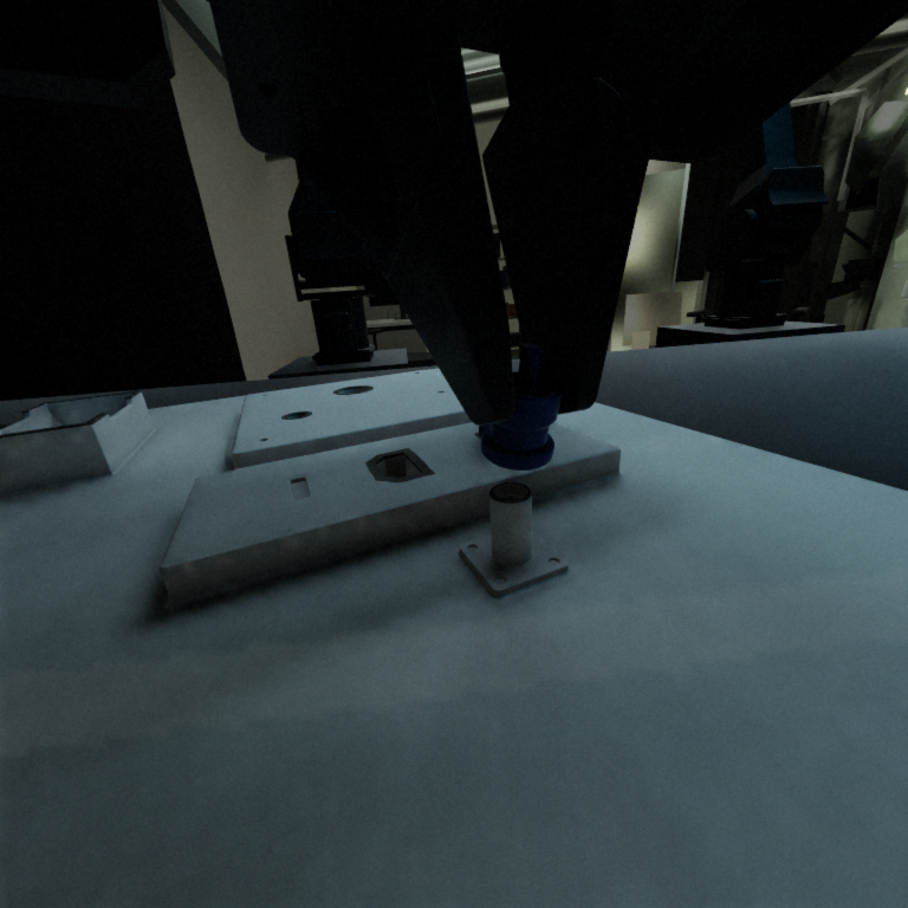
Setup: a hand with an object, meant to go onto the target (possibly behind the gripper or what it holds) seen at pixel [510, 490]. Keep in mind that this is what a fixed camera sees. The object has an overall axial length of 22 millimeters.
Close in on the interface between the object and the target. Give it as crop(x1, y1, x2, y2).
crop(390, 290, 660, 560)
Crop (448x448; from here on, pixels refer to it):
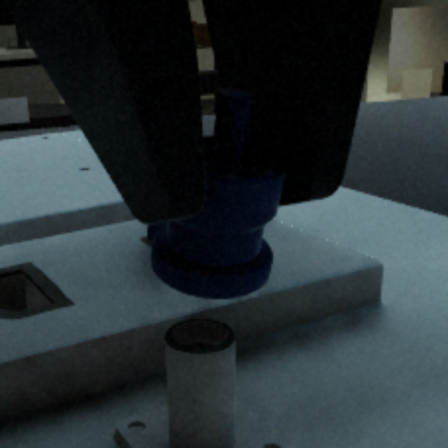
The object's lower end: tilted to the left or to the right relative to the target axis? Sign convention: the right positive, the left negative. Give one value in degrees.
-7
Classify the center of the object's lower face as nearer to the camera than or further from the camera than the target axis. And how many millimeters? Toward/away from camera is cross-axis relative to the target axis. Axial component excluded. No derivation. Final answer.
further, 5.5 mm
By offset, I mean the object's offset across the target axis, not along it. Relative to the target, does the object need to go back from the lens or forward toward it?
Forward toward the lens, 5.5 mm.
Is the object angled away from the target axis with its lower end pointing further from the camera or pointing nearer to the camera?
further
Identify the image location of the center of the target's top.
(199,332)
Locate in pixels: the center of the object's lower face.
(209,268)
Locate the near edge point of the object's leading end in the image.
(209,301)
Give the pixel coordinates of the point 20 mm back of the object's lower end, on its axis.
(231,110)
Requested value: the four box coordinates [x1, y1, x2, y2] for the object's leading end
[150, 240, 269, 301]
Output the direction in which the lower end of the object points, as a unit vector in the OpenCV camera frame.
[-0.04, 0.85, 0.52]
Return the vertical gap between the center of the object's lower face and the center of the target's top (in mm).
6.0 mm
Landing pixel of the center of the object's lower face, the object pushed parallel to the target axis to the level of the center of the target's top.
(210,313)
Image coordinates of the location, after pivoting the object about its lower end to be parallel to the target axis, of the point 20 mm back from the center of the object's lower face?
(207,103)
